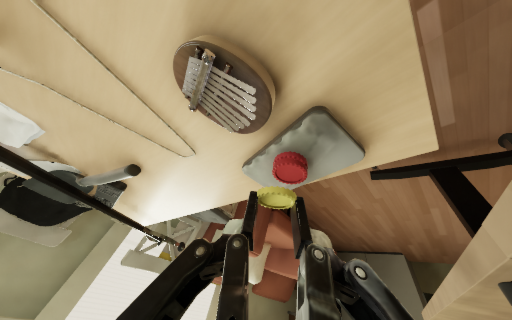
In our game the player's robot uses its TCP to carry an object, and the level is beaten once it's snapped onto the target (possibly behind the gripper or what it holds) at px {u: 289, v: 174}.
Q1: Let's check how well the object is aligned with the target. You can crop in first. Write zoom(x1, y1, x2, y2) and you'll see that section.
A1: zoom(220, 120, 320, 220)
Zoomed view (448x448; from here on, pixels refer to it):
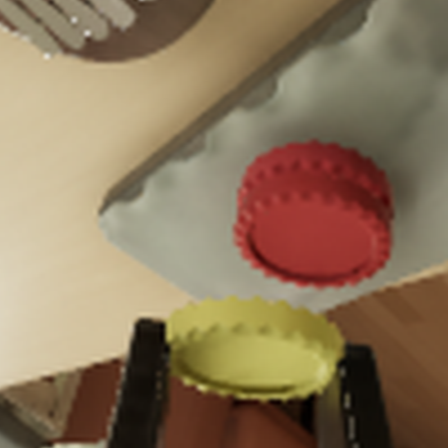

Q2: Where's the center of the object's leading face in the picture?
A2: (250, 336)

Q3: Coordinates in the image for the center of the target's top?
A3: (310, 246)

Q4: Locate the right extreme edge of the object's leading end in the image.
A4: (341, 343)

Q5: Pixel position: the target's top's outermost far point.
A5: (303, 289)

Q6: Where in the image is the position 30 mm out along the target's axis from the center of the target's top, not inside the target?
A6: (297, 380)

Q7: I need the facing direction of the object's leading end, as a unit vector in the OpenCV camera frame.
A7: [0.12, -0.79, 0.60]

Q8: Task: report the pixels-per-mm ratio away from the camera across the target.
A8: 3.0

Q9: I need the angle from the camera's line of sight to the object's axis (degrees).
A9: 66°

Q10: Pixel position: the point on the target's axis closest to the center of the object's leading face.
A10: (300, 355)

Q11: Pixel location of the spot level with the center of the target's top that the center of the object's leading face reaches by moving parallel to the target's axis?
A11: (266, 228)

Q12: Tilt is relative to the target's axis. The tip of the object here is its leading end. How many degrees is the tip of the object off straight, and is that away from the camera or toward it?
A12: 5°, toward the camera

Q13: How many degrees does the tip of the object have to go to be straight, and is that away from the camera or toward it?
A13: 5°, away from the camera

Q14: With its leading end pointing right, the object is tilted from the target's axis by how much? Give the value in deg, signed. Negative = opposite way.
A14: -5

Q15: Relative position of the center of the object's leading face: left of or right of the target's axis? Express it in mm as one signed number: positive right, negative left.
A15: -9.1

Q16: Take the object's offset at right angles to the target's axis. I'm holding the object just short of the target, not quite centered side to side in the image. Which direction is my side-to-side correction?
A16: Rightward.
